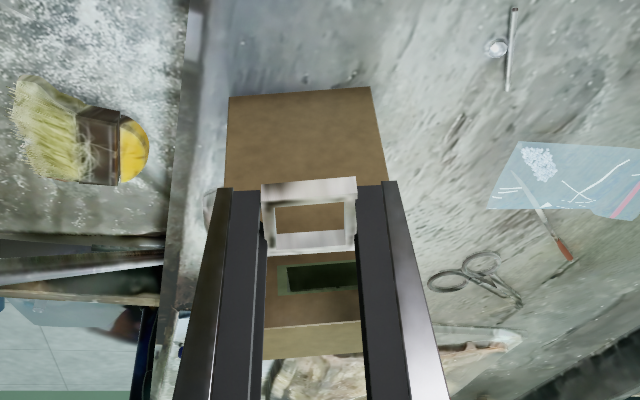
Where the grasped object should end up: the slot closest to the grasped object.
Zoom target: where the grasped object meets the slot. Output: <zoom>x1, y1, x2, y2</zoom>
<zoom>160, 90, 400, 330</zoom>
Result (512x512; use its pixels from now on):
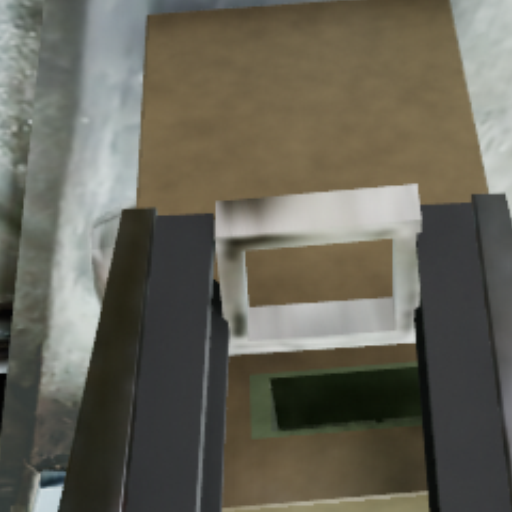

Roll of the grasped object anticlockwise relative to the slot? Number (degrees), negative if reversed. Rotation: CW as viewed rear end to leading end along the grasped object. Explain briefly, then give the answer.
Across its leading end, its midline runs from (227, 338) to (416, 325)
Matched to the slot, that would run from (227, 340) to (416, 323)
So it's rolled about 1° clockwise
Answer: -1

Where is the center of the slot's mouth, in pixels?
(369, 396)

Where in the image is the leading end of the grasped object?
(321, 331)

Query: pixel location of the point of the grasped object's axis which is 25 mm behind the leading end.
(308, 225)

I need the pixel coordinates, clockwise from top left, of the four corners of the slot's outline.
(269, 378), (463, 362), (471, 415), (271, 431)

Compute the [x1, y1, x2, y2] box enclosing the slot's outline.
[269, 362, 471, 431]

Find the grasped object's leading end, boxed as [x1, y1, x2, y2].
[227, 308, 418, 355]

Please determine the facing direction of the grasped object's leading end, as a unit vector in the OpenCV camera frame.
[0.05, 0.62, 0.78]

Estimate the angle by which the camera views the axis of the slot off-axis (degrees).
30°

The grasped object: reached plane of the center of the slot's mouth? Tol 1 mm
No

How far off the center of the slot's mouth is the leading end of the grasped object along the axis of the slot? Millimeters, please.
20.9 mm

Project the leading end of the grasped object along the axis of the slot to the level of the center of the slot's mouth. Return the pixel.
(328, 402)

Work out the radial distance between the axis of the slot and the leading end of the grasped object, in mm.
6.7 mm
